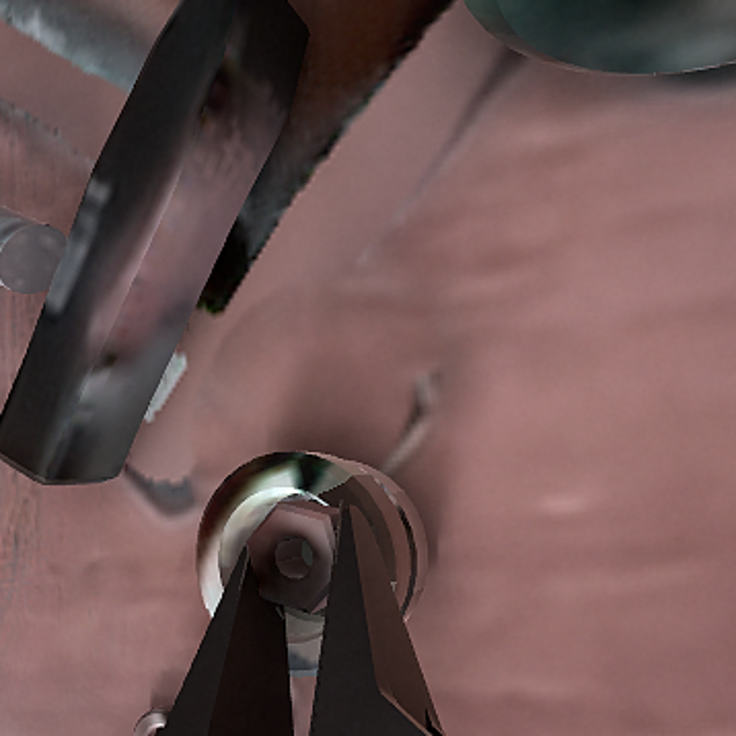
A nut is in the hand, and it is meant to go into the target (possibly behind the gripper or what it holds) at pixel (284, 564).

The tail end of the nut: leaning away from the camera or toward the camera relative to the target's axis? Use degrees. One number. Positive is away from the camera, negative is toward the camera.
0
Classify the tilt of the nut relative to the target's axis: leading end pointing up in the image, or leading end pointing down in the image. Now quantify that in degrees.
down, 1 deg
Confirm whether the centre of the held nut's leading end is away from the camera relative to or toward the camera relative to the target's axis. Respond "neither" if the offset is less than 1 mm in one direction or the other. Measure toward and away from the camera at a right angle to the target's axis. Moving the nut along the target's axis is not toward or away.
toward
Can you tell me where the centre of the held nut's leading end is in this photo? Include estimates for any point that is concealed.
(321, 549)
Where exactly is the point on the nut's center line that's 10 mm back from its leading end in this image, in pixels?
(290, 558)
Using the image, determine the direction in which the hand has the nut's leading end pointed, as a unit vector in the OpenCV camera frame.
[0.44, 0.02, 0.90]
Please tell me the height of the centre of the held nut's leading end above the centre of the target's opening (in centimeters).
0.5 cm
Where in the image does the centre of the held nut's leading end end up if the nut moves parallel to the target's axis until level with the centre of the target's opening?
(335, 545)
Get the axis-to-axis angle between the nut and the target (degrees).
1 deg
